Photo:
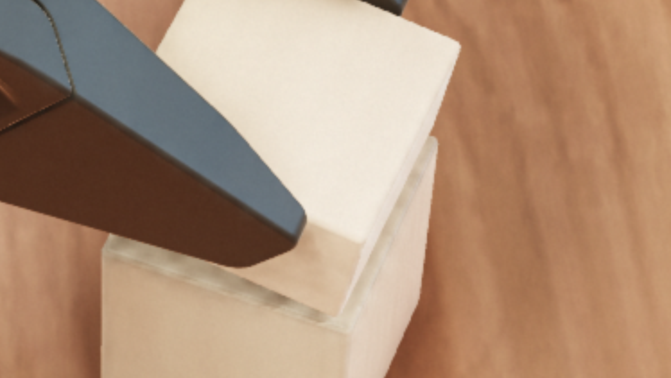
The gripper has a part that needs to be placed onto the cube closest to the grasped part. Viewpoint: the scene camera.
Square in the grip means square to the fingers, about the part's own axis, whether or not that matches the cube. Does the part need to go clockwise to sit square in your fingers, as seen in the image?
No
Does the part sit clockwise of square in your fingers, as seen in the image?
Yes
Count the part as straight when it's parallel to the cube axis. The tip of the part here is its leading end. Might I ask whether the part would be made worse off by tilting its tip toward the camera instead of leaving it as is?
No
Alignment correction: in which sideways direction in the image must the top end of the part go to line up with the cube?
Left
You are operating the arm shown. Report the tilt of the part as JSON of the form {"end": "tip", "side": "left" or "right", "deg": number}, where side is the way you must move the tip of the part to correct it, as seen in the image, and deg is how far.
{"end": "tip", "side": "right", "deg": 8}
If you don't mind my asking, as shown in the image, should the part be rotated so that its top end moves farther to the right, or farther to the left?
Its top end should move 8° farther to the left.
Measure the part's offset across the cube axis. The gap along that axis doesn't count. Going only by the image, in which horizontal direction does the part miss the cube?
Leftward
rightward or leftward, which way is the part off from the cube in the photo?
leftward
